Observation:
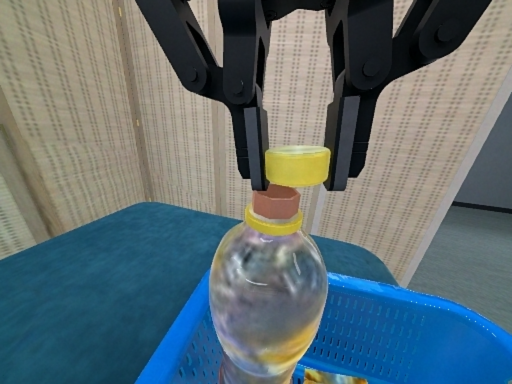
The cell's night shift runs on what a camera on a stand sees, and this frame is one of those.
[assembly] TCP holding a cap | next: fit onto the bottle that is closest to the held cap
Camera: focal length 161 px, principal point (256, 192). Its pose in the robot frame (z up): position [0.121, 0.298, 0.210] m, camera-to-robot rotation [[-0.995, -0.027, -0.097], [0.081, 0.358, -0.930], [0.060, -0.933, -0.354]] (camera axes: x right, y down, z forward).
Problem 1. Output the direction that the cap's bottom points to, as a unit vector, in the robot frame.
[-0.12, -0.02, -0.99]
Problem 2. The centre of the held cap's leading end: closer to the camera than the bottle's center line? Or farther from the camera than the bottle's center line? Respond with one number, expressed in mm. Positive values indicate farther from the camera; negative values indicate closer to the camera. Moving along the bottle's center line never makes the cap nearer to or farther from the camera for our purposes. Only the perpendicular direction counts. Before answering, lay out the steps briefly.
Bottom at (295, 177), bottle at (275, 190)
Gap along the axis ≈ 7.1 mm
Pushed straight on, it lands at (293, 190)
Its miss has a component of 2.3 px farther from the camera
Scale that way ≈ 0.65 px/mm
Offset = 2.3 / 0.65 = 3.5 mm
Answer: 3.5
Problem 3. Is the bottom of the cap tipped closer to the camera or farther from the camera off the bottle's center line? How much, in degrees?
3° farther
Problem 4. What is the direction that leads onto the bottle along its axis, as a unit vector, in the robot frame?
[0.00, 0.00, -1.00]
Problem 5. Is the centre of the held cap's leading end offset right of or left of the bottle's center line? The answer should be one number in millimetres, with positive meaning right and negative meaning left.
8.6
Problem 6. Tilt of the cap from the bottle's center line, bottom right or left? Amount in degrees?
6° right
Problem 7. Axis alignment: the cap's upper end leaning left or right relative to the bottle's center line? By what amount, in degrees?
6° left
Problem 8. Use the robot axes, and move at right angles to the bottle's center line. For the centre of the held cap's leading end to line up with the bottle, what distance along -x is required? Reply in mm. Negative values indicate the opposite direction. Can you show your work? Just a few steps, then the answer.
Move right ≈ -8.6 mm, along [-0.96, 0.29, 0.00]
Move farther from the camera ≈ -3.5 mm, along [-0.29, -0.96, 0.00]
x: -8.6 × -0.96 + -3.5 × -0.29 = 9.3 mm
Answer: -9.3
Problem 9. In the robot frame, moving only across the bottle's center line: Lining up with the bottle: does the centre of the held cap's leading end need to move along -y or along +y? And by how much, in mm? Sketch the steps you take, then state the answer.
Move right ≈ -8.6 mm, along [-0.96, 0.29, 0.00]
Move farther from the camera ≈ -3.5 mm, along [-0.29, -0.96, 0.00]
y: -8.6 × 0.29 + -3.5 × -0.96 = 0.9 mm
Answer: 0.9 mm +y
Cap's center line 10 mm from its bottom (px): (296, 157)
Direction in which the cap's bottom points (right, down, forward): [0.06, 0.92, 0.38]
